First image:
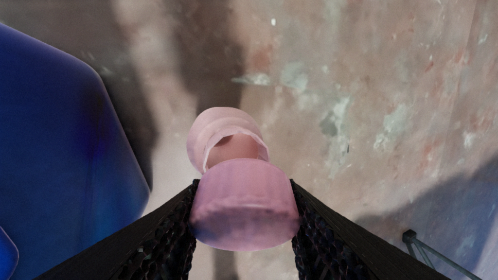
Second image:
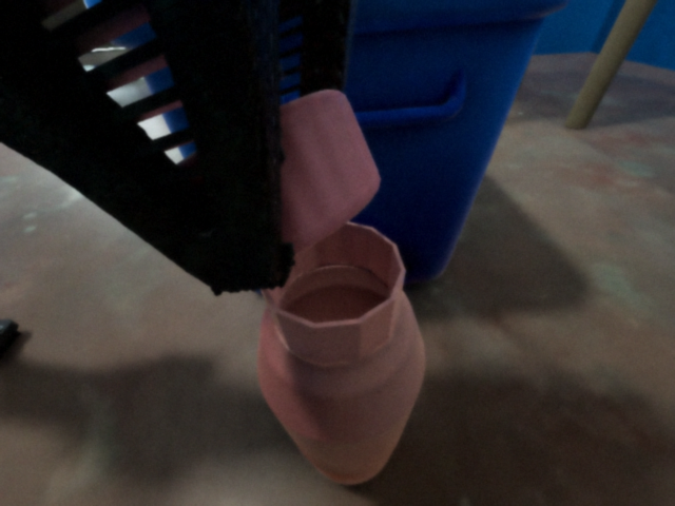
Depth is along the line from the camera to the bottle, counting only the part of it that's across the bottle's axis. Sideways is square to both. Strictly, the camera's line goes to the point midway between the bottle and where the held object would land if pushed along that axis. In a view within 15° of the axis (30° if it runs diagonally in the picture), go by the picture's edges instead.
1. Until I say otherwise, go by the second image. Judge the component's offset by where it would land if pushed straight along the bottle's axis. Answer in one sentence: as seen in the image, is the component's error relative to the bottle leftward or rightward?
Its error is leftward.
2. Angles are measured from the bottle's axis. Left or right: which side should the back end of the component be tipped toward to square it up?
Right
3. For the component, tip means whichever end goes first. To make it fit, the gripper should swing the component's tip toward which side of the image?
Left
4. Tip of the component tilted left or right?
Right
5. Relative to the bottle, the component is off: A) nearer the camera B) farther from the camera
B
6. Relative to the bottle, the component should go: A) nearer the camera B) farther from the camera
A
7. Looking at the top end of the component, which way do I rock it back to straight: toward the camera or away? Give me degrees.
Toward the camera, 22°
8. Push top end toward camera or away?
toward
